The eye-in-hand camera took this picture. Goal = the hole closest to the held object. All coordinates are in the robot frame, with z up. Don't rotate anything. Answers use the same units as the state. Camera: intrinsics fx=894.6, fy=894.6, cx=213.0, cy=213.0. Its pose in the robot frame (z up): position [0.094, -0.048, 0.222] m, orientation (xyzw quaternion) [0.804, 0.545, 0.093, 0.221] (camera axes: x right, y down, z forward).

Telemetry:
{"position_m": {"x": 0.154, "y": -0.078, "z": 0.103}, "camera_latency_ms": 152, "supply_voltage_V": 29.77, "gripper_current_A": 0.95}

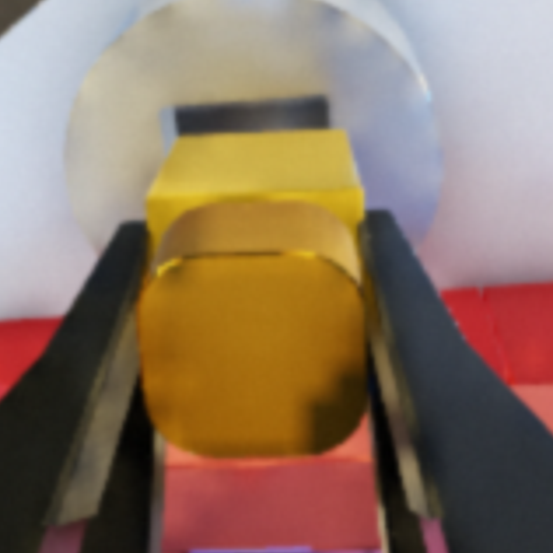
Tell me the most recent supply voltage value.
29.77 V
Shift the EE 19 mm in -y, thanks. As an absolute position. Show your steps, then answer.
Now at {"x": 0.154, "y": -0.078, "z": 0.103}
Move by {"x": 0.000, "y": -0.019, "z": 0.000}
x: 0.154 + 0.000 = 0.154
y: -0.078 - 0.019 = -0.097
z: 0.103 + 0.000 = 0.103
Final answer: {"x": 0.154, "y": -0.097, "z": 0.103}
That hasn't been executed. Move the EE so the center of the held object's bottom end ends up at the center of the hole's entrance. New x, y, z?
{"x": 0.150, "y": -0.080, "z": 0.094}
